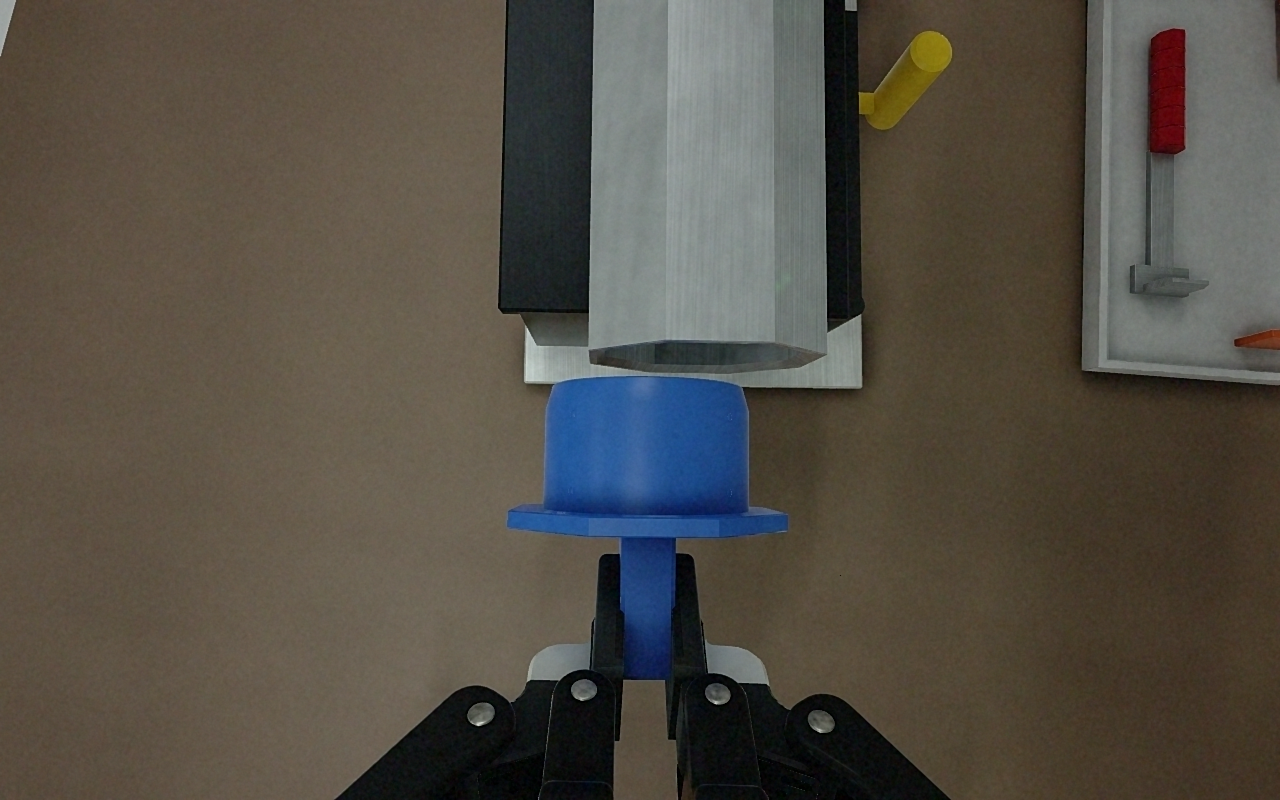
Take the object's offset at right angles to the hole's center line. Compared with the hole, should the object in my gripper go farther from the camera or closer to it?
It should go farther from the camera.

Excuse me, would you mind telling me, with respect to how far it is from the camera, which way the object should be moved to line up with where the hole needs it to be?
Farther from the camera

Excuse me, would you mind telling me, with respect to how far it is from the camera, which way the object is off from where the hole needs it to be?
Too near the camera

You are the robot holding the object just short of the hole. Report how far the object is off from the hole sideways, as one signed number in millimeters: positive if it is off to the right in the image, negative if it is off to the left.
-14 mm
